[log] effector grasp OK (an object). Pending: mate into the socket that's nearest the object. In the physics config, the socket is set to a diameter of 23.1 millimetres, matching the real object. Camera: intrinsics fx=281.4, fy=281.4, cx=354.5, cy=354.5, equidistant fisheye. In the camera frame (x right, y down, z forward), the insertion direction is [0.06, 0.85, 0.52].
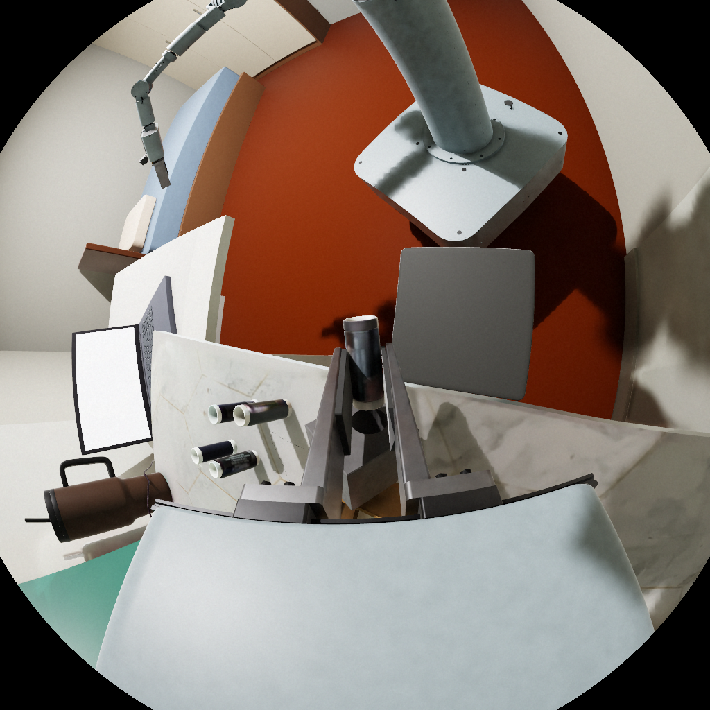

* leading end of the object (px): [368, 403]
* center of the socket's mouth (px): [369, 420]
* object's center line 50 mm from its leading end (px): [360, 321]
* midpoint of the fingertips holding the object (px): [365, 368]
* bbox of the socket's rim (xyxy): [350, 408, 387, 434]
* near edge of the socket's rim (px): [369, 434]
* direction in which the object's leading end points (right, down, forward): [0.11, 0.96, 0.27]
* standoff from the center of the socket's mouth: 12.0 mm
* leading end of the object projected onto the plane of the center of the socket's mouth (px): [369, 417]

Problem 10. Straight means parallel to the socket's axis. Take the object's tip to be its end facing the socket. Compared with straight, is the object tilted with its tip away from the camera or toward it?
It's tilted with its tip toward the camera.

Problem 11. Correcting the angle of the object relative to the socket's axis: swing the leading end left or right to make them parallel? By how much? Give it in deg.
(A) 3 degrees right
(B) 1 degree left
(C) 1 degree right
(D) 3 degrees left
D

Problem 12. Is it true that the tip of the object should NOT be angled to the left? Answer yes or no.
no

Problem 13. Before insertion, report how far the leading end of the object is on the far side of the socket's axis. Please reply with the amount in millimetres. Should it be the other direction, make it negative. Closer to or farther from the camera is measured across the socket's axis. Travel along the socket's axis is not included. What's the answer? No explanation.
2.7

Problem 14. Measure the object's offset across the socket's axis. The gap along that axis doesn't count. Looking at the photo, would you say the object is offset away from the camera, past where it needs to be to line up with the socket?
Yes
